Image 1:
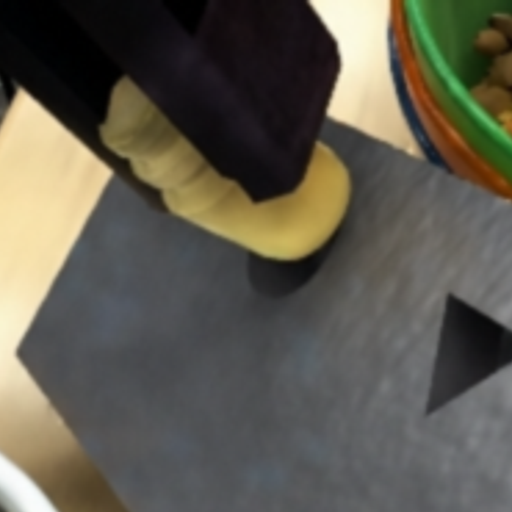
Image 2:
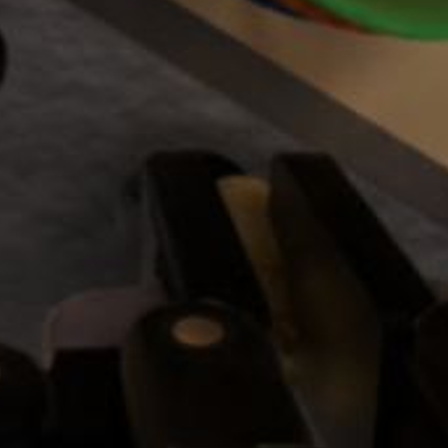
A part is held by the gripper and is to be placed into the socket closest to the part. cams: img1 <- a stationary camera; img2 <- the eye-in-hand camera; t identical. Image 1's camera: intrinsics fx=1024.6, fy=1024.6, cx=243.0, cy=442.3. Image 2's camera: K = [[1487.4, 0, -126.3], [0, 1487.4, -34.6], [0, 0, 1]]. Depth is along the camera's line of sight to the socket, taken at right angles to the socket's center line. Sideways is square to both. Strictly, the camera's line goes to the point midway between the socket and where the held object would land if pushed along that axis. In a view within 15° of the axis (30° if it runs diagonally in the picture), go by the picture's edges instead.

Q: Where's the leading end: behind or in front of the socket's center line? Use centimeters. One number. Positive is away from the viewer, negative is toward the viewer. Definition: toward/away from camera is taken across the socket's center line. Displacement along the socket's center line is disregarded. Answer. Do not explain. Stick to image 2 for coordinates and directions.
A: -0.03
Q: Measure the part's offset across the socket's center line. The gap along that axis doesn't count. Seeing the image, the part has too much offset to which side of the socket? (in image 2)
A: The right
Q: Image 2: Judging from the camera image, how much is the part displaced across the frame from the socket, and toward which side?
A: 5.5 mm toward the right
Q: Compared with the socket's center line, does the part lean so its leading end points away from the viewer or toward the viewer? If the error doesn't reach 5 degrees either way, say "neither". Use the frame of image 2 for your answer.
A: neither
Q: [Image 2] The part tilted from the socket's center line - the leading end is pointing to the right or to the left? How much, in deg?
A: 0 degrees
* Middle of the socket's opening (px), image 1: (293, 235)
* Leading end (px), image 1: (312, 210)
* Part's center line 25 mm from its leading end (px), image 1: (152, 121)
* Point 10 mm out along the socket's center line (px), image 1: (236, 202)
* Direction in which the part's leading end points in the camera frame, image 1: [0.72, 0.23, 0.65]
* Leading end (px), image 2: (233, 216)
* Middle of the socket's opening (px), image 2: (185, 208)
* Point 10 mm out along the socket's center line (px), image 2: (188, 260)
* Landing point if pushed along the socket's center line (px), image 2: (231, 203)
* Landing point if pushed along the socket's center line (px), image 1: (325, 219)
